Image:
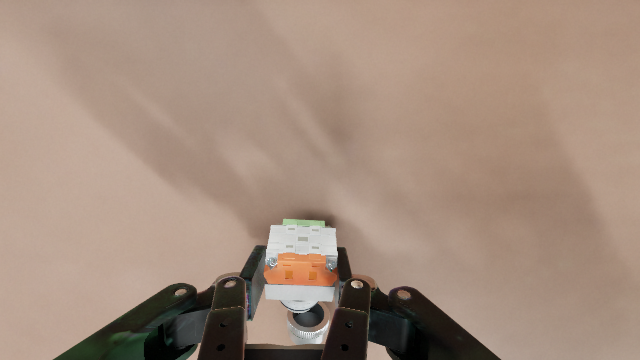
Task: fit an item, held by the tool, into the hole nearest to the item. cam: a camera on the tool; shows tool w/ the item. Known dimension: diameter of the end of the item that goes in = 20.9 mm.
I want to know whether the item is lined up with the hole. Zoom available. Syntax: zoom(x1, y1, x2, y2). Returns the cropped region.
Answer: zoom(180, 160, 380, 360)
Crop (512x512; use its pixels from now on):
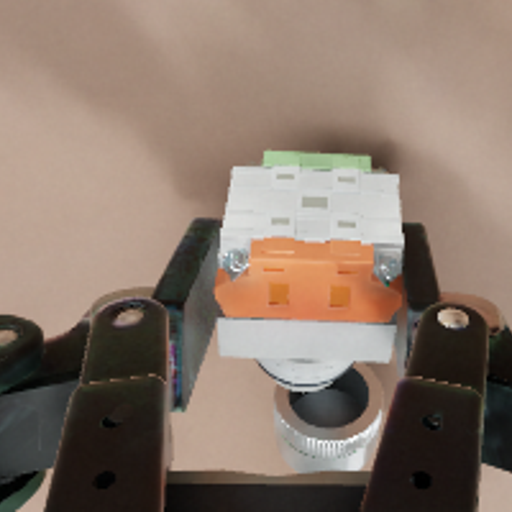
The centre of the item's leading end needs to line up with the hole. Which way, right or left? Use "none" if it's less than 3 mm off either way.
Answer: Right
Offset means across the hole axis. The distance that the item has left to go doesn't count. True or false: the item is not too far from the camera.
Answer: True
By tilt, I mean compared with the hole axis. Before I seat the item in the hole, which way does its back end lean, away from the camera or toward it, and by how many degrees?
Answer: Toward the camera, by 14.9 degrees.
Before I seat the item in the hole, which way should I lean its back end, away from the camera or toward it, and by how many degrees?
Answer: Away from the camera, by 14.9 degrees.
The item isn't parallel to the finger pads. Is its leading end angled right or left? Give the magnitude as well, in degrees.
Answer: Left, 2.9 degrees
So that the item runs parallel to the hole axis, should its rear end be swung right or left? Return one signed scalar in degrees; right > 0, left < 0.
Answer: -1.1
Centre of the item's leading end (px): x=305, y=351
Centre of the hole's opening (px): x=328, y=392
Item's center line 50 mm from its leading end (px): x=313, y=218
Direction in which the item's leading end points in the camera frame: [-0.08, 0.81, 0.59]
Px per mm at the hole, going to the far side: 3.2
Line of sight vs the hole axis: 42.1 degrees
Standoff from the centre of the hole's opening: 16 mm
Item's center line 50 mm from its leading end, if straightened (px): x=312, y=177
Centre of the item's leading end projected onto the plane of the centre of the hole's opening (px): x=303, y=399
